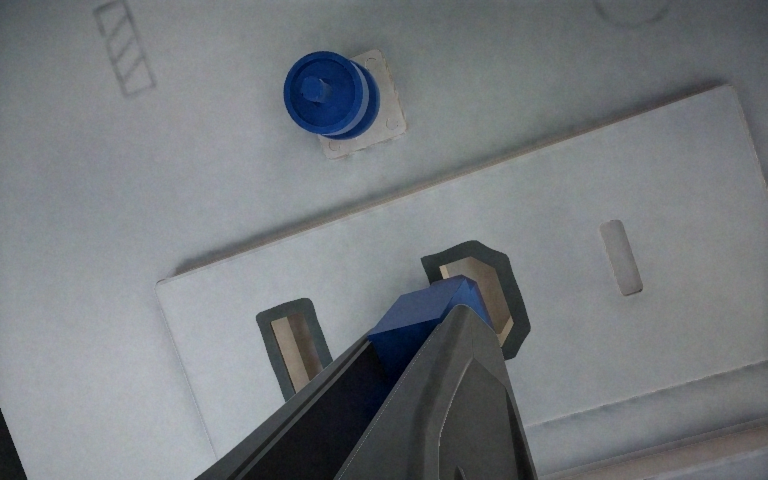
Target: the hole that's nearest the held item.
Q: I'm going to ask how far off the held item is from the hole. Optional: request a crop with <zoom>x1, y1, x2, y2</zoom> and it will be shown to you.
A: <zoom>380, 200, 570, 390</zoom>
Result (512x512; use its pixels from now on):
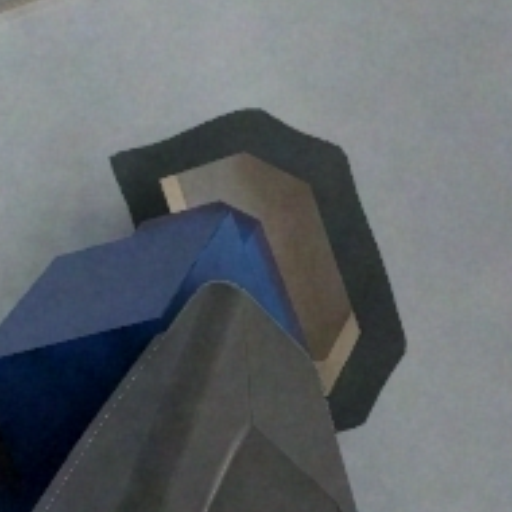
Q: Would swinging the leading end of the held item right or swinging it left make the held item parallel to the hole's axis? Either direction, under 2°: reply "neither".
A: Left
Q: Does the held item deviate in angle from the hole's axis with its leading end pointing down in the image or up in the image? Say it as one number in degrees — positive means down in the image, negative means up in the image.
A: -12
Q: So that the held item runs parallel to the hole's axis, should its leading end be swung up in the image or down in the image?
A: Down
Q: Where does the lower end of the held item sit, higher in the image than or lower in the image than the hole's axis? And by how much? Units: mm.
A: 1.0 mm lower
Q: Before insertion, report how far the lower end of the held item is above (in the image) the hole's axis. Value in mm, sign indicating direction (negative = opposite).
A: -1.0
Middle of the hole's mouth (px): (268, 283)
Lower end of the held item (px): (237, 318)
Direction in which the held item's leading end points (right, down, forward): [0.33, -0.31, 0.89]
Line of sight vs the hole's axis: 11°
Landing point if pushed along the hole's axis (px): (241, 296)
